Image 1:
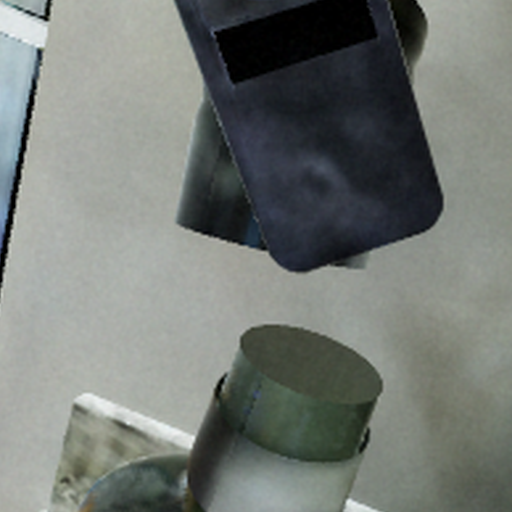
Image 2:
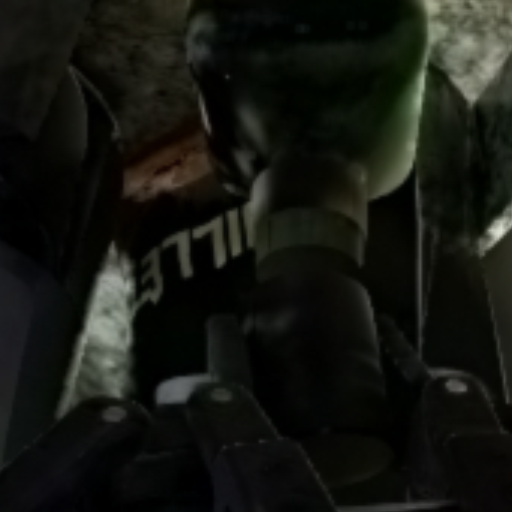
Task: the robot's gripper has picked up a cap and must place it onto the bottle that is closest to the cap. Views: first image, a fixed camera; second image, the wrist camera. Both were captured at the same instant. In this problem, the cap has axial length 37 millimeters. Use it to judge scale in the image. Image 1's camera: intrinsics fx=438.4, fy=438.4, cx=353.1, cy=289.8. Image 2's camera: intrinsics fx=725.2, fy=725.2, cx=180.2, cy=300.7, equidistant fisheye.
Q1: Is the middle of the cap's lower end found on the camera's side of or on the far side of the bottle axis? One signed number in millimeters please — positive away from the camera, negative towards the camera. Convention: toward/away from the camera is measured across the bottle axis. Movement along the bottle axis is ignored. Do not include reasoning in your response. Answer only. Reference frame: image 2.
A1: -13.4

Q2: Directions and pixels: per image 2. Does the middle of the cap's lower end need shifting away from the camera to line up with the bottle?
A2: Yes
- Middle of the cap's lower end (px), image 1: x=274, y=244
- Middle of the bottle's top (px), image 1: x=313, y=359
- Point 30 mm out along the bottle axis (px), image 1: x=372, y=203
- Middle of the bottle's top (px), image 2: x=308, y=275
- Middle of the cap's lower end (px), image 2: x=302, y=312
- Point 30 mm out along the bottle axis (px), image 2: x=305, y=382
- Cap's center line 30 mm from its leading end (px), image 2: x=318, y=432
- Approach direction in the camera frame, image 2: [0.11, -0.86, 0.50]
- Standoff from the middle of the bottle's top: 18.6 mm
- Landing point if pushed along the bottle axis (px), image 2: x=304, y=245
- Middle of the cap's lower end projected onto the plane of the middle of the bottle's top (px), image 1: x=241, y=344

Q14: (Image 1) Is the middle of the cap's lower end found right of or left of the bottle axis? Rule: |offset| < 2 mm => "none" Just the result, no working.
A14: Left

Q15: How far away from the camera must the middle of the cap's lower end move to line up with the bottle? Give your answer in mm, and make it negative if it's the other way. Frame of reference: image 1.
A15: +3.9

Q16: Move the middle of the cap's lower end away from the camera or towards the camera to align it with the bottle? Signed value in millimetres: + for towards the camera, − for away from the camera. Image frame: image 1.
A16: -3.9
